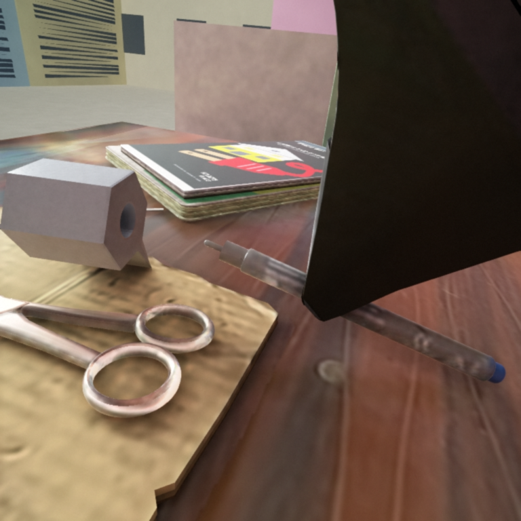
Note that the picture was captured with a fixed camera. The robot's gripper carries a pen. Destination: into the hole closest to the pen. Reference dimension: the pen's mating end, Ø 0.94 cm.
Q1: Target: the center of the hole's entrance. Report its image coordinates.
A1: [128, 220]
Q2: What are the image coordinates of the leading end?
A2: [204, 241]
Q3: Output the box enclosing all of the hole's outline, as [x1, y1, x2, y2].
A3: [120, 203, 135, 237]
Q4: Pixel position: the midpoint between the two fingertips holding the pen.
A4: [304, 283]
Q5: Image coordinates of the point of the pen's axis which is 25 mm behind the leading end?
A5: [265, 269]
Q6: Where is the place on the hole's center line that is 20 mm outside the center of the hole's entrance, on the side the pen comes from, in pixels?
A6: [179, 228]
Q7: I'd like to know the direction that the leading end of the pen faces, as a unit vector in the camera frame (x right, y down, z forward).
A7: [-0.91, -0.41, 0.06]
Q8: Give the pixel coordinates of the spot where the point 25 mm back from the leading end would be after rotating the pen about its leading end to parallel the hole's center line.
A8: [271, 251]
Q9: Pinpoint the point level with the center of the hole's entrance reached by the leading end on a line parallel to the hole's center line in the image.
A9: [125, 230]
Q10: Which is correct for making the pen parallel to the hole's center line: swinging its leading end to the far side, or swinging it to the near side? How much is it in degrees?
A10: 1 degree to the near side
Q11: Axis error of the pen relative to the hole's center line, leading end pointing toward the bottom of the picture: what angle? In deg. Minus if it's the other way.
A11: -16
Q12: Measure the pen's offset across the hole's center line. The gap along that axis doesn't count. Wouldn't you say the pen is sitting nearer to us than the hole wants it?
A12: Yes
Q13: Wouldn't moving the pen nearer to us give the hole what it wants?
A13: No
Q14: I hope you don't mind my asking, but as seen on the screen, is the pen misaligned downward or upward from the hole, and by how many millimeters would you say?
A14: Downward, 3.7 mm
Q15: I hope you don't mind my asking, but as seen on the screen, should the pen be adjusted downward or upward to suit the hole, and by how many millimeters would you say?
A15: Upward, 3.7 mm
